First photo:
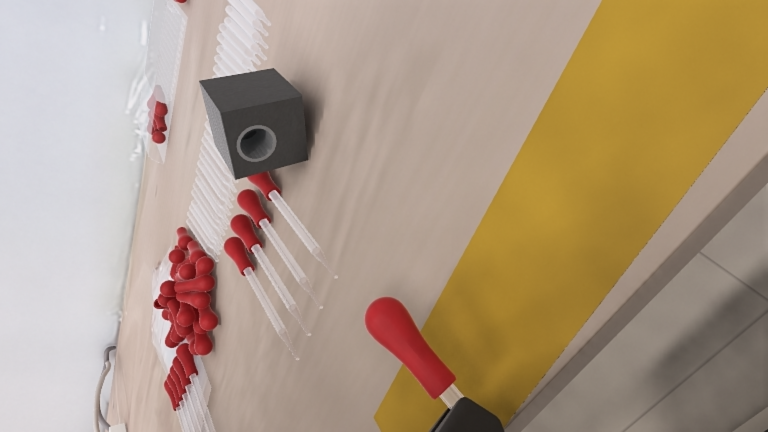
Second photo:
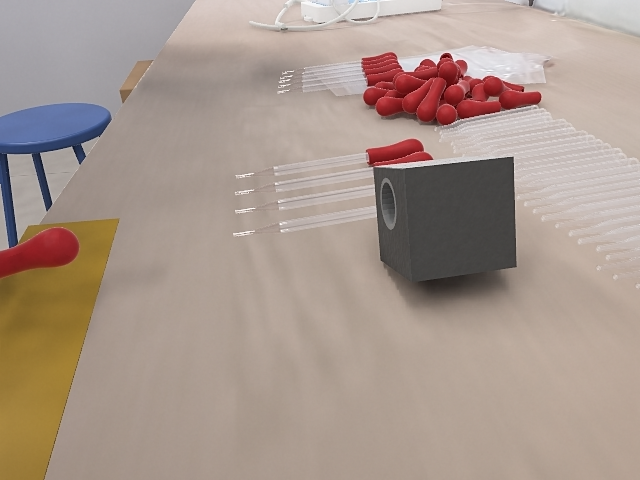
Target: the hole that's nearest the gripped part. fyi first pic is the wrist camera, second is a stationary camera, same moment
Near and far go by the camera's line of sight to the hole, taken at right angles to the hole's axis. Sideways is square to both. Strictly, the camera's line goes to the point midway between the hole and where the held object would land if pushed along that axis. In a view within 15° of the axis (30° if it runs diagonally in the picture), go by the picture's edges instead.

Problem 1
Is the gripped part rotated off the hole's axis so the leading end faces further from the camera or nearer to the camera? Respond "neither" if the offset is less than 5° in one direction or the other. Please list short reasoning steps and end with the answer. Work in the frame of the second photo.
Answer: If it were straight, the gripped part would be seen about 108° from end-on
It's seen about 127° from end-on
Its tail end leans 127 - 108 = 19° further from the camera, so its leading end points nearer to the camera
Answer: nearer
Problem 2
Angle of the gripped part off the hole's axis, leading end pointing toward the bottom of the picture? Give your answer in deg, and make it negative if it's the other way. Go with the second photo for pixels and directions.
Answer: -10
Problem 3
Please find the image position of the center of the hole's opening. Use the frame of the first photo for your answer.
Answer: x=257, y=143
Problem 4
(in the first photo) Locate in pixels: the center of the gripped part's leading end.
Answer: x=372, y=302
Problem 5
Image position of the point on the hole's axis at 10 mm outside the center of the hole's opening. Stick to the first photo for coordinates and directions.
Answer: x=263, y=152
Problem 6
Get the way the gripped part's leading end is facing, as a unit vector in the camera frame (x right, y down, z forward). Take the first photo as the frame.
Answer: [-0.65, -0.69, 0.32]
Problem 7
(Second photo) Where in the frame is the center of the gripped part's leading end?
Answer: x=74, y=241
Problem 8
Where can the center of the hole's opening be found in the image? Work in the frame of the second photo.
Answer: x=388, y=203
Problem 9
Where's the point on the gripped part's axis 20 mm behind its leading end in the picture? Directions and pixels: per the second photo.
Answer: x=31, y=255
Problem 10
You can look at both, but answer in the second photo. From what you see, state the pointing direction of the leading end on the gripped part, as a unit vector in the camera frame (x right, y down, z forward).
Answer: [0.94, -0.27, -0.20]
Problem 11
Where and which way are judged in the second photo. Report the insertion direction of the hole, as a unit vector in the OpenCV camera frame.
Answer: [0.98, -0.13, 0.15]
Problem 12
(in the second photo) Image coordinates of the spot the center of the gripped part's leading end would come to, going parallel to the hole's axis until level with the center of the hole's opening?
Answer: x=387, y=204
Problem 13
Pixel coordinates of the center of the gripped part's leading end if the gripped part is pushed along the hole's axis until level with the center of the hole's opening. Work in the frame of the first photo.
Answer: x=257, y=144
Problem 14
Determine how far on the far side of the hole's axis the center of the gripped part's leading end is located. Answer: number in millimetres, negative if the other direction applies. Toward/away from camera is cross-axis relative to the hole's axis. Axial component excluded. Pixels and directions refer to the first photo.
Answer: 0.5
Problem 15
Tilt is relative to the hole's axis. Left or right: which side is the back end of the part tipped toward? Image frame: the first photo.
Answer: Right
